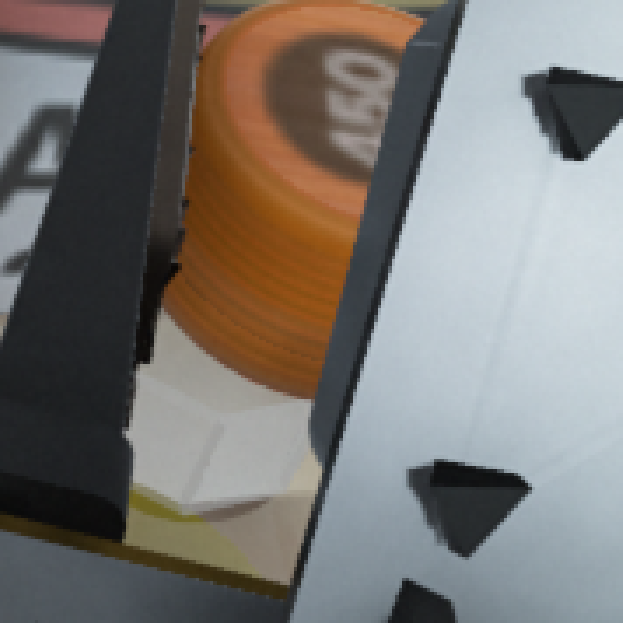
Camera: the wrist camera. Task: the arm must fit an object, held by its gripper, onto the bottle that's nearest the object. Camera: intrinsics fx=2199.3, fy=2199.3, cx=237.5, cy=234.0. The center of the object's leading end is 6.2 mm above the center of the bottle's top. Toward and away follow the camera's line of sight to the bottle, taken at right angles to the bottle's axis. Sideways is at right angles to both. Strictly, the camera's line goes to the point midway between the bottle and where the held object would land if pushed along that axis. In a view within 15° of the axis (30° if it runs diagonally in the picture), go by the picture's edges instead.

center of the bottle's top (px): (227, 302)
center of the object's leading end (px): (312, 264)
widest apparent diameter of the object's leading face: 365 px
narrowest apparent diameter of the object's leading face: 252 px
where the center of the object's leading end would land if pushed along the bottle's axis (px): (292, 305)
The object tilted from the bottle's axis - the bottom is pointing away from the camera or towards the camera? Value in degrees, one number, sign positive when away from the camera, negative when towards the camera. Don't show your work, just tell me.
-6.4
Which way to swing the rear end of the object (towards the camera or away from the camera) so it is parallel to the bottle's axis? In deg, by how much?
6.4° towards
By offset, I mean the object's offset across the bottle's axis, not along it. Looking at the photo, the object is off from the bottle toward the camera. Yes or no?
No
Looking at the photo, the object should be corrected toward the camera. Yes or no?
Yes
